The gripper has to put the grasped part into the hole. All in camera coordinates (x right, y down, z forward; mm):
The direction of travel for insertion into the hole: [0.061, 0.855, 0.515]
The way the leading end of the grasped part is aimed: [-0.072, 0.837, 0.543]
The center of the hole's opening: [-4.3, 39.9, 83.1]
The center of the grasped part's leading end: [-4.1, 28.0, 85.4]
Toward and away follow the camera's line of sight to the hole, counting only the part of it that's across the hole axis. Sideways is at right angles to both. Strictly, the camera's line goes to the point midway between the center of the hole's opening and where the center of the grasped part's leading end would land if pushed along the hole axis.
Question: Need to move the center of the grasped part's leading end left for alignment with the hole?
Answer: Yes
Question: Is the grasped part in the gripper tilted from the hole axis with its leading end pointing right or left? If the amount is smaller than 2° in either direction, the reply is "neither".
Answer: Left
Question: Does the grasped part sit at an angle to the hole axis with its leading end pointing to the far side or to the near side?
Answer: Far side
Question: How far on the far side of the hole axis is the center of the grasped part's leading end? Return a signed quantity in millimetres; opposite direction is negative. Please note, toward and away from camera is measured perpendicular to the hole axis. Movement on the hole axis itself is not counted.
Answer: 8
